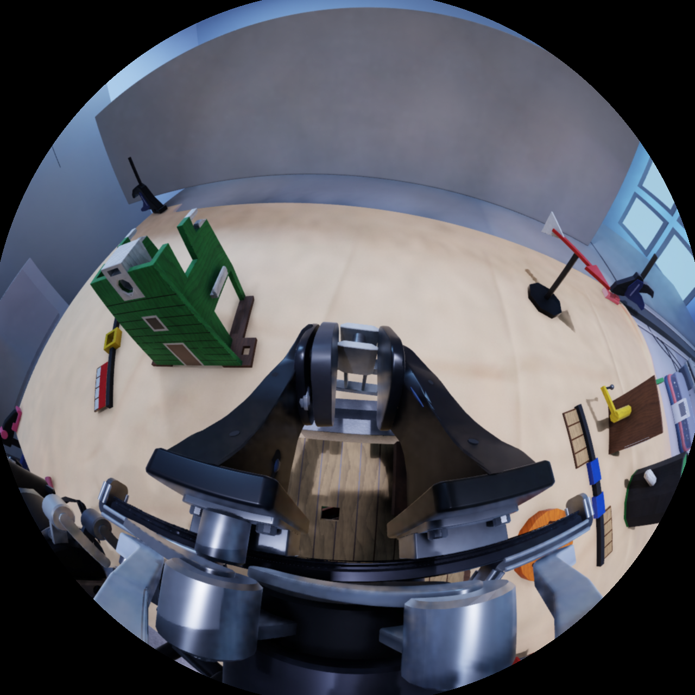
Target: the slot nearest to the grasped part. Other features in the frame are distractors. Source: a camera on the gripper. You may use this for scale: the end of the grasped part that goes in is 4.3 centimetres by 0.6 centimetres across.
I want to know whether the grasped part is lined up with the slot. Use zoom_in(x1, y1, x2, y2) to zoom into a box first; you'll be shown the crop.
zoom_in(270, 290, 420, 440)
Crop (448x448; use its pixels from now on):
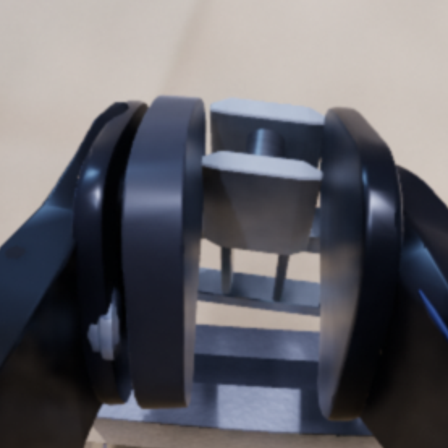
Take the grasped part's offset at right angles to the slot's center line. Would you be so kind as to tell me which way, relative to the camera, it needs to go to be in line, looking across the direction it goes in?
Toward the camera
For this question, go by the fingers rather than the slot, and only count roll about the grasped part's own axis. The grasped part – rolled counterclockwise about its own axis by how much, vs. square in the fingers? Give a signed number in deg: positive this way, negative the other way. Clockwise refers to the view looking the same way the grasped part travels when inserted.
-5
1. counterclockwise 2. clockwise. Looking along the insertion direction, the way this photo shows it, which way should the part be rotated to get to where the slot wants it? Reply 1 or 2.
1
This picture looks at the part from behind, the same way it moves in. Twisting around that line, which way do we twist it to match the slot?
Counterclockwise.
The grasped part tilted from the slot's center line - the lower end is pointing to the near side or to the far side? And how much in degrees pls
0°
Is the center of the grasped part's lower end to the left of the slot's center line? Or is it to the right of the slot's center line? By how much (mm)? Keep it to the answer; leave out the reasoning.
1 mm right
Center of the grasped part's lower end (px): (251, 301)
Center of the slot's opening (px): (242, 371)
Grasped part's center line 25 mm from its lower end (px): (255, 255)
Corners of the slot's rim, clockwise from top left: (151, 349), (335, 362), (335, 391), (148, 378)
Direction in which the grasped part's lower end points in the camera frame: [-0.01, 0.52, 0.85]
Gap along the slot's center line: 14 mm
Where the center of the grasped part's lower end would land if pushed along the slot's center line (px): (249, 322)
